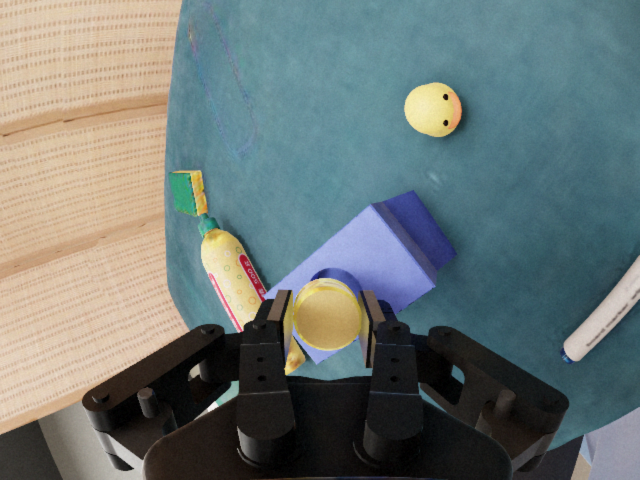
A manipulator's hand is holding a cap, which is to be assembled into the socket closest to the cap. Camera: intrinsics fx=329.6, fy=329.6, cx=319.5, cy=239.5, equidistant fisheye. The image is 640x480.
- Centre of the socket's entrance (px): [334, 296]
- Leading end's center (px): [325, 309]
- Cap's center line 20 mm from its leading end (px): [326, 318]
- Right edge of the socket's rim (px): [364, 299]
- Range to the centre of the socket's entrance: 19.1 cm
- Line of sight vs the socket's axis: 26°
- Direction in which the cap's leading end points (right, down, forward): [0.00, -0.01, 1.00]
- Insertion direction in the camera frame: [0.36, -0.15, 0.92]
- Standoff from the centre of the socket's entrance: 21.4 mm
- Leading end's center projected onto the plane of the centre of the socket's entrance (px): [338, 296]
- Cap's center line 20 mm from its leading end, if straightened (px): [310, 323]
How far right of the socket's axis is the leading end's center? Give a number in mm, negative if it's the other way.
2.4
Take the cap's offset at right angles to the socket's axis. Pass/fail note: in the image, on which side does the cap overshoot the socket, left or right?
Right
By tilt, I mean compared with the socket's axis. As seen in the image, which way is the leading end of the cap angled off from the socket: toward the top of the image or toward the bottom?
bottom
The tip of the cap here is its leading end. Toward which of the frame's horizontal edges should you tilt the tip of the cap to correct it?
Toward the top edge
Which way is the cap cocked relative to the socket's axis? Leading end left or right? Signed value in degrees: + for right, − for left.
-21
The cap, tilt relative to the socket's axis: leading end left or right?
Left
